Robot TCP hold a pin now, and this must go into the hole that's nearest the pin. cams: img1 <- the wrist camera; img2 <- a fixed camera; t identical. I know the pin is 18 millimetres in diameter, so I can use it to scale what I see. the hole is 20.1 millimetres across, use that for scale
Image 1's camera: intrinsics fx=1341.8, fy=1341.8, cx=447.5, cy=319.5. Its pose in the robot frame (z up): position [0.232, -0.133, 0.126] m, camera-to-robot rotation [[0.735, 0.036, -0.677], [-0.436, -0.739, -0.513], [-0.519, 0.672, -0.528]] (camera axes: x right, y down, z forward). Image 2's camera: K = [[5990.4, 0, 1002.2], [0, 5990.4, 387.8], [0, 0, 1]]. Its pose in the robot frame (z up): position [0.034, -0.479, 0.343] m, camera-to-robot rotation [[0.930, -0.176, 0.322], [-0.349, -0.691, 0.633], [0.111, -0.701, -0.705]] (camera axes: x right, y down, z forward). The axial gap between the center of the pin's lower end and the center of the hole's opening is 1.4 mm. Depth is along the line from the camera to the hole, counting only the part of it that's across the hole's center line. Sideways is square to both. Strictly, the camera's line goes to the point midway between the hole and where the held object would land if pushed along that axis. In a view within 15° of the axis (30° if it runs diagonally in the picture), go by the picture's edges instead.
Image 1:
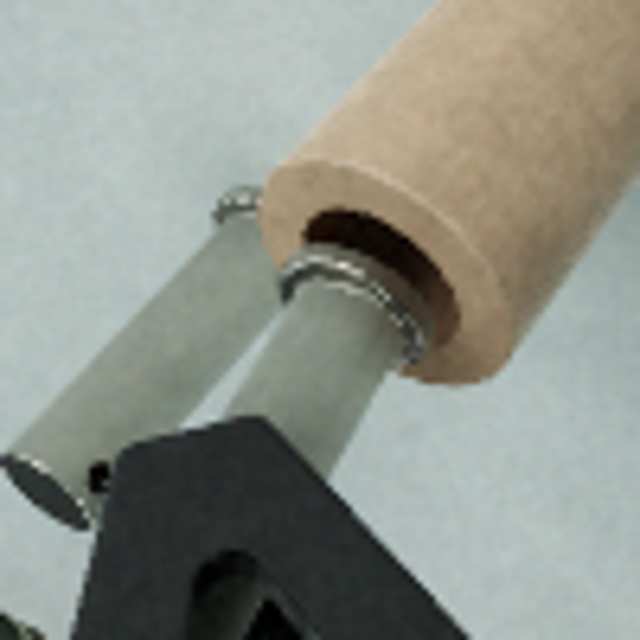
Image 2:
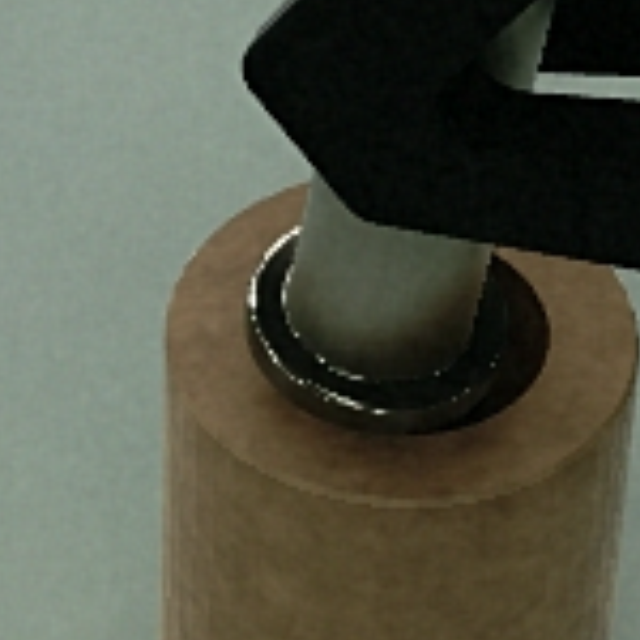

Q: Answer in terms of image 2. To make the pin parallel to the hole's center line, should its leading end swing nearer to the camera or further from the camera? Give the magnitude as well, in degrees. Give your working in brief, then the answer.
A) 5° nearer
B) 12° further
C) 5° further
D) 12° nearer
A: If it were straight, the pin would be seen about 45° from end-on
It's seen about 40° from end-on
Its back end leans 45 - 40 = 5° nearer to the camera, so its leading end points further from the camera
=> A
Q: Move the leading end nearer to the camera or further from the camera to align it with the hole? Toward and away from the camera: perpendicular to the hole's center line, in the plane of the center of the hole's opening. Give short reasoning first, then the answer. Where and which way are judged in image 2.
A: Image 2: leading end at (373,335), hole at (403,330)
Image 1: leading end at (361,298), hole at (380,280)
Let g be the gap along the axis, d the offset away from image 2's camera, and s the offset to the right in image 2
s ≈ -2.1 mm
In image 2 it looks -0.5 mm out along the axis: 0.71 g + 0.71 d = -0.5
In image 1 it looks 2.8 mm out along the axis: 0.85 g - 0.41 d - 0.32 s = 2.8
Solving: g = 1.5 mm, d = -2.2 mm
=> further
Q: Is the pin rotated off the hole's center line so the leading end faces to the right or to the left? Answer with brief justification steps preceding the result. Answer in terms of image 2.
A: Leading end at (373,335)
10 mm back along its center line: (395,242)
If it were straight, that would be at (378,230)
The difference has a component of 17.3 px to the right
At about 14.95 px/mm, that's 17.3 / 14.95 = 1.2 mm
Its back end leans asin(1.2 / 10) = 7° that way, so its leading end points to the left
=> left
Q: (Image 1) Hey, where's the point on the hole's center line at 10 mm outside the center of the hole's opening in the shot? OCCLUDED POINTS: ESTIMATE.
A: (327,344)
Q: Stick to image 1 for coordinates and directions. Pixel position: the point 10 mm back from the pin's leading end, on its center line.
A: (320,370)
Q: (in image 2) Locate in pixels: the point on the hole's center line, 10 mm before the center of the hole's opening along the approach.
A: (409,225)
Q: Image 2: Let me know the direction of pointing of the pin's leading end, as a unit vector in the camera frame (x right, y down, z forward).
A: [-0.23, 0.62, 0.75]
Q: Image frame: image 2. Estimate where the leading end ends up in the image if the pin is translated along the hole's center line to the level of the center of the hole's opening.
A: (372,350)
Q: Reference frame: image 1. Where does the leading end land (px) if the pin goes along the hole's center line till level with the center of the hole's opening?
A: (369,290)
